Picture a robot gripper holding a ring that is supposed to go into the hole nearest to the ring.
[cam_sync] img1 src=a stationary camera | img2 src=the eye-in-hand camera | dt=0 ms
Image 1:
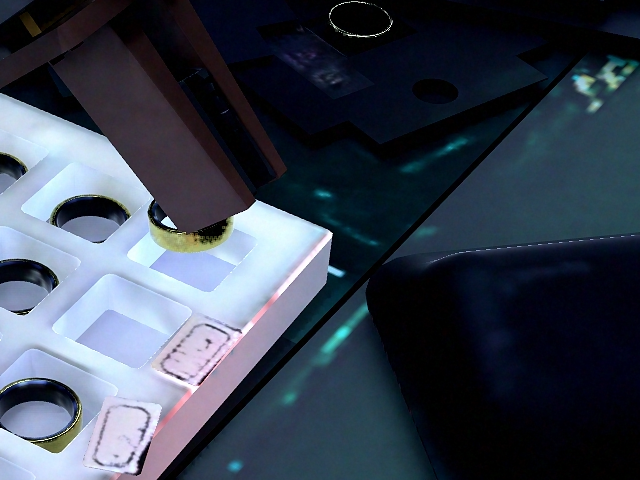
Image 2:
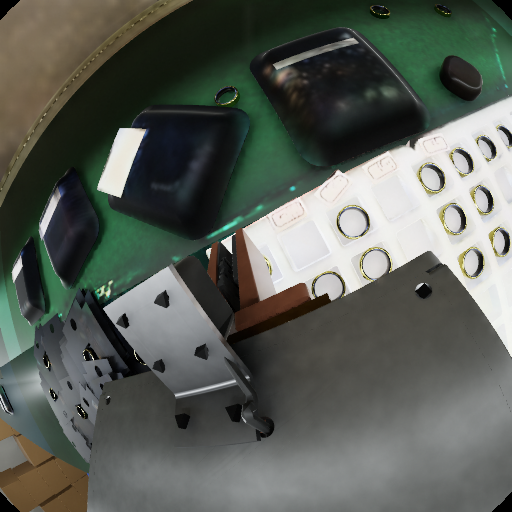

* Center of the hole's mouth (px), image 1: (193, 248)
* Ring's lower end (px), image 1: (192, 229)
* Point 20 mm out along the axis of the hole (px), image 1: (197, 191)
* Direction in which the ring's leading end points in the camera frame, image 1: [0.04, 0.81, 0.58]
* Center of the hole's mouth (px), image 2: (257, 268)
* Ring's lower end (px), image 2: (255, 269)
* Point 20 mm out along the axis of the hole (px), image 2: (248, 270)
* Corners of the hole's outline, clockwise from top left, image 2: (231, 259), (265, 241), (283, 277), (248, 295)
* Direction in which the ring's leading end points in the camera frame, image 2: [0.20, -0.13, 0.97]
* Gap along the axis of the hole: 7.1 mm
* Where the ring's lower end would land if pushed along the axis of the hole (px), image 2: (258, 268)
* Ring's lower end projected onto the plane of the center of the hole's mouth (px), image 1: (190, 249)
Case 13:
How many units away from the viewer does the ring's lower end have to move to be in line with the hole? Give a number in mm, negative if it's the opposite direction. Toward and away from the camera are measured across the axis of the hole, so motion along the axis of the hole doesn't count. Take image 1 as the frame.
0.5
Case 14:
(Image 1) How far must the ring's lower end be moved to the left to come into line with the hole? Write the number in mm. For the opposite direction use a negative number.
-0.7
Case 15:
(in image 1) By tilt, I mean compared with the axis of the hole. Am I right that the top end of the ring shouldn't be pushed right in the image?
No
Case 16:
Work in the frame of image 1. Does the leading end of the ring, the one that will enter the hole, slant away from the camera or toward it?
toward
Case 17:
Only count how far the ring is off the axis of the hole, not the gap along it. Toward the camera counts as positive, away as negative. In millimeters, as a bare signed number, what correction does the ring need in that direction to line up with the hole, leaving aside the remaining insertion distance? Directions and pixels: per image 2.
-0.8
